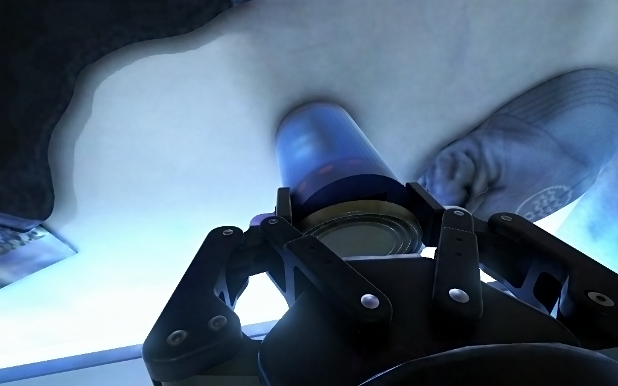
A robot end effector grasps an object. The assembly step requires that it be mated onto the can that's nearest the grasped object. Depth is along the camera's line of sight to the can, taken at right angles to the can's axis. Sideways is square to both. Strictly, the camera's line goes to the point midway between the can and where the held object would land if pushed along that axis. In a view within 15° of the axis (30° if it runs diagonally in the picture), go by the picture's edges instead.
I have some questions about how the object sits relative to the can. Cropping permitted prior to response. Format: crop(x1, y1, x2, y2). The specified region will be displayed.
crop(250, 80, 480, 310)
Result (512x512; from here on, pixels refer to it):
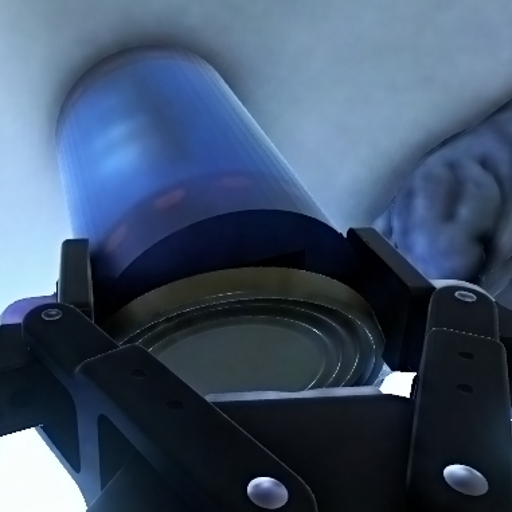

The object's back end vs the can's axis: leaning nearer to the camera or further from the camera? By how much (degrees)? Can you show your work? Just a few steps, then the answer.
Leading end at (228, 362)
10 mm back along its center line: (235, 397)
If it were straight, that would be at (240, 393)
The difference has a component of 2.6 px further from the camera
At about 2.46 px/mm, that's 2.6 / 2.46 = 1.1 mm
Its back end leans asin(1.1 / 10) = 6° that way, so its leading end points nearer to the camera
Answer: 6 degrees further

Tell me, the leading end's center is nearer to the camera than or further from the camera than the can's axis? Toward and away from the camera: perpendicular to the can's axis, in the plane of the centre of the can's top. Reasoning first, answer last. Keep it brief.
Leading end at (228, 362), can at (230, 326)
Gap along the axis ≈ 7.8 mm
Pushed straight on, it lands at (219, 340)
Its miss has a component of 9.0 px further from the camera
Scale that way ≈ 2.52 px/mm
Offset = 9.0 / 2.52 = 3.6 mm
Answer: further
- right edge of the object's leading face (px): (377, 326)
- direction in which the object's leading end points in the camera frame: [-0.07, -0.73, 0.68]
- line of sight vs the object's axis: 59 degrees
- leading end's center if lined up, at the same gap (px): (240, 348)
